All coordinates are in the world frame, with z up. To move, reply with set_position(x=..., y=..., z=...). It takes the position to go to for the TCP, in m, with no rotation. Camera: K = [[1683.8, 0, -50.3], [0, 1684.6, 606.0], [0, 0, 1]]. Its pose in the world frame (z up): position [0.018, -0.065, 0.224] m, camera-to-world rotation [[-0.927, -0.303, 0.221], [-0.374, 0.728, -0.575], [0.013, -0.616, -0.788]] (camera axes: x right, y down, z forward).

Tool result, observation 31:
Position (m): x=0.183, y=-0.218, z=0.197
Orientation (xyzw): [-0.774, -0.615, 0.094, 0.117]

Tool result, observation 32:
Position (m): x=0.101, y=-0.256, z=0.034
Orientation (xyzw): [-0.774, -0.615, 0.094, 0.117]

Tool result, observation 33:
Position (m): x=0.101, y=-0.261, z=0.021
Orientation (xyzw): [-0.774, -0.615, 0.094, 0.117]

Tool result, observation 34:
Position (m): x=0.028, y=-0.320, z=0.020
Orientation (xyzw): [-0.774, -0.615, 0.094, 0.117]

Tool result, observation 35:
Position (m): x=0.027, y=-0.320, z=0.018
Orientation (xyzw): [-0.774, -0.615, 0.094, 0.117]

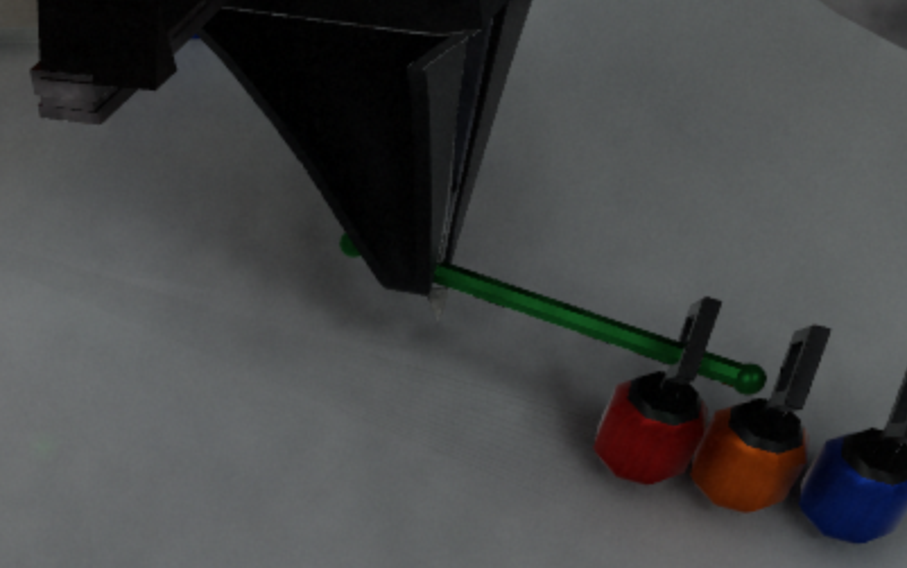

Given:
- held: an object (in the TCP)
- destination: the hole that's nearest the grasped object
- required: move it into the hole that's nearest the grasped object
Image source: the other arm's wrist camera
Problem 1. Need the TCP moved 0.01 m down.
set_position(x=0.027, y=-0.320, z=0.008)
